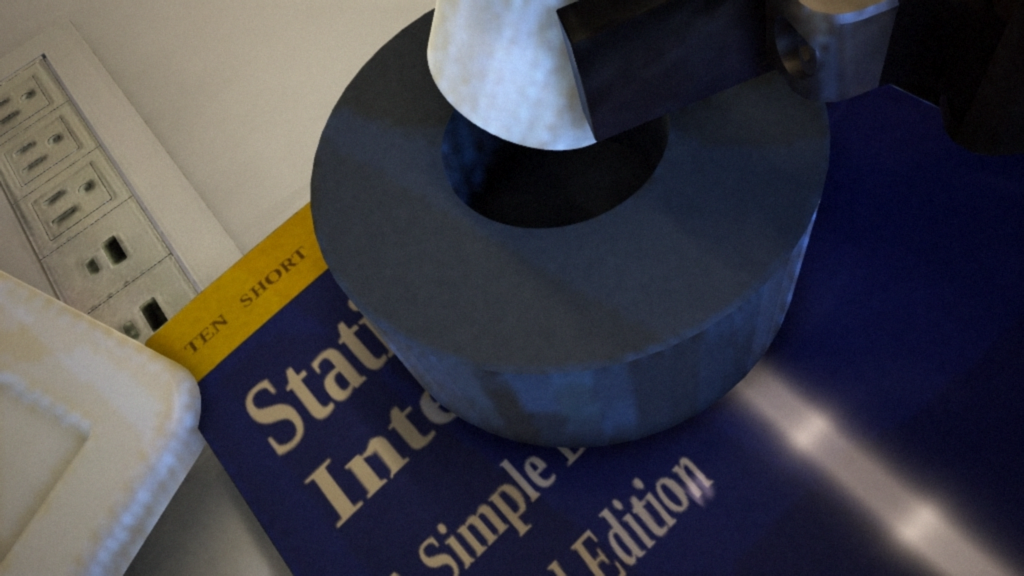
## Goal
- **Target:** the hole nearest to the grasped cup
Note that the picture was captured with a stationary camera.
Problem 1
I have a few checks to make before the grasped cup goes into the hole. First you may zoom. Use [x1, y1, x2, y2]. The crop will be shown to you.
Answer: [300, 0, 740, 440]
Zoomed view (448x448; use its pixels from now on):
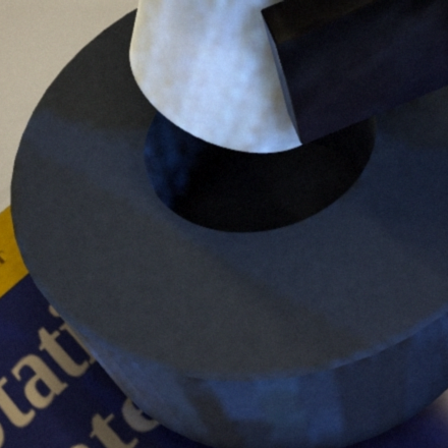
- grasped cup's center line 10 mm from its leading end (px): [249, 33]
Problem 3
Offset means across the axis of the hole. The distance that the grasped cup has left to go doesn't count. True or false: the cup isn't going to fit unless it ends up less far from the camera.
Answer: True
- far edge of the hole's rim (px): [237, 54]
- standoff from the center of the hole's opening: 12.0 mm
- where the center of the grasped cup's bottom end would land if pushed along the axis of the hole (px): [241, 124]
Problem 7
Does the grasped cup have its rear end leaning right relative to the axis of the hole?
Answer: yes
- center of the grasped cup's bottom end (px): [230, 79]
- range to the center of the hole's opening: 14.3 cm
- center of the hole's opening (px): [256, 134]
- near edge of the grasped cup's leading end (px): [249, 156]
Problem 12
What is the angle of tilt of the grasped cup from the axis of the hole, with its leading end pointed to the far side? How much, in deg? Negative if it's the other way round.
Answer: -1
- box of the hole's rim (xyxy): [144, 50, 375, 232]
